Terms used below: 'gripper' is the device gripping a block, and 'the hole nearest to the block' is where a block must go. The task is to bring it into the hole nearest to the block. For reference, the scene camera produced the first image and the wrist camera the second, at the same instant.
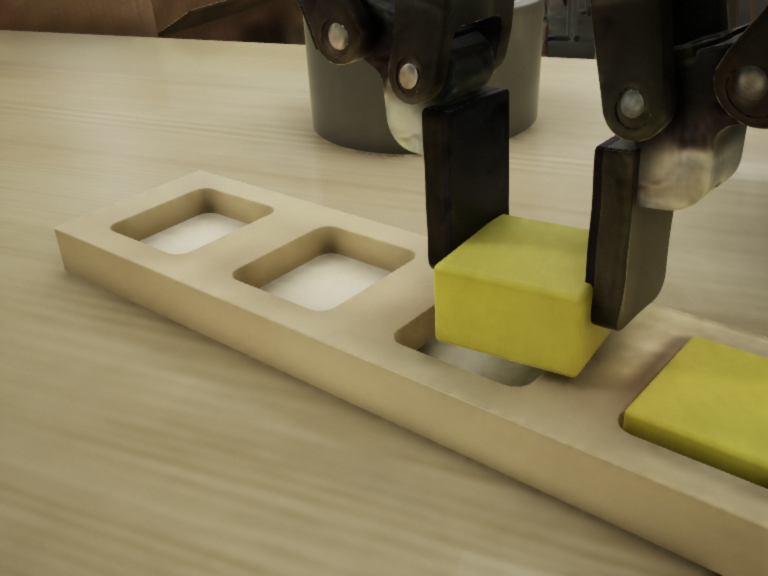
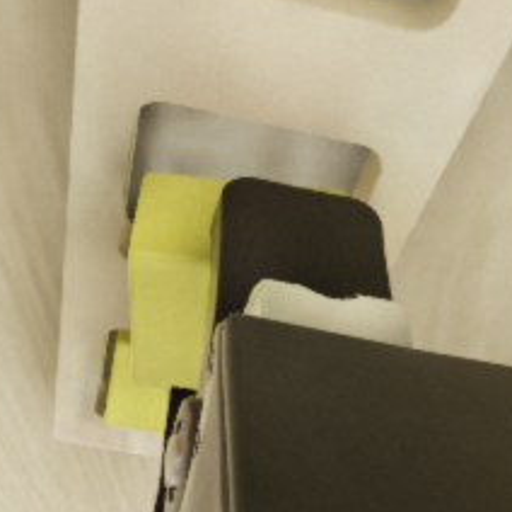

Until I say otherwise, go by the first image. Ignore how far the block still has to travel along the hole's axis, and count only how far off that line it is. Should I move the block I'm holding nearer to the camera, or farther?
I should move it farther.

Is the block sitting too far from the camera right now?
No

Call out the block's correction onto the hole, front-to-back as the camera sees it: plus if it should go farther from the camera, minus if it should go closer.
+3 mm

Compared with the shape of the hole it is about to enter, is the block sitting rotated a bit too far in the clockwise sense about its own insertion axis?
No

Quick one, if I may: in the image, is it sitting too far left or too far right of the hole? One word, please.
right

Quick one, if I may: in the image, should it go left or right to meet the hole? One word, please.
left
